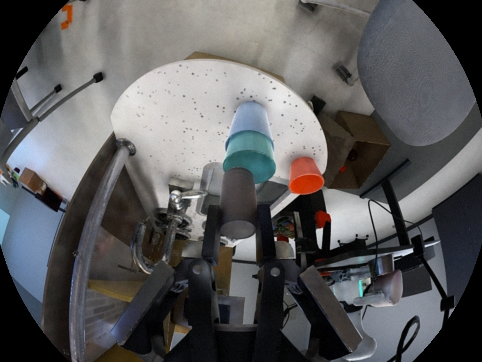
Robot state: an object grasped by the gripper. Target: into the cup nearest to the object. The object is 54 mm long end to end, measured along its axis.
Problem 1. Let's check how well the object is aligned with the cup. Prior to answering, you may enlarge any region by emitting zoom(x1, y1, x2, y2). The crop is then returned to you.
zoom(180, 130, 320, 270)
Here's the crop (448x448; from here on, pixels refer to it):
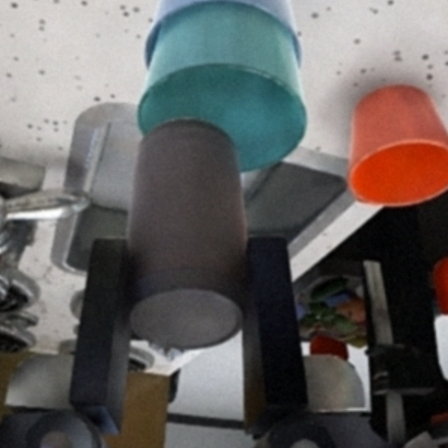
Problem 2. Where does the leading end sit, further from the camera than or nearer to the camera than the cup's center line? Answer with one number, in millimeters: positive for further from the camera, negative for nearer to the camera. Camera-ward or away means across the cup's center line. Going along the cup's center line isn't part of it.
0.9
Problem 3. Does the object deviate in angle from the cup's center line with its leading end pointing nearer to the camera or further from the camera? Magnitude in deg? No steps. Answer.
further, 14°
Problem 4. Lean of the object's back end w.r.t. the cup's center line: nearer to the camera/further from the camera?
nearer
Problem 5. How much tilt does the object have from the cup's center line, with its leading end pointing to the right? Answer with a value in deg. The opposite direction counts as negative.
-4
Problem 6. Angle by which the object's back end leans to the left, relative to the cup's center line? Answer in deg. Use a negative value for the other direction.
-4
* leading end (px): (186, 151)
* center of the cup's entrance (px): (221, 124)
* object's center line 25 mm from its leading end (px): (186, 219)
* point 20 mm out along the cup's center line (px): (218, 185)
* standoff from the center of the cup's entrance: 9.5 mm
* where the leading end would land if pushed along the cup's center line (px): (189, 124)
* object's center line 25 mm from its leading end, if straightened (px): (179, 233)
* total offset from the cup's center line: 9.1 mm
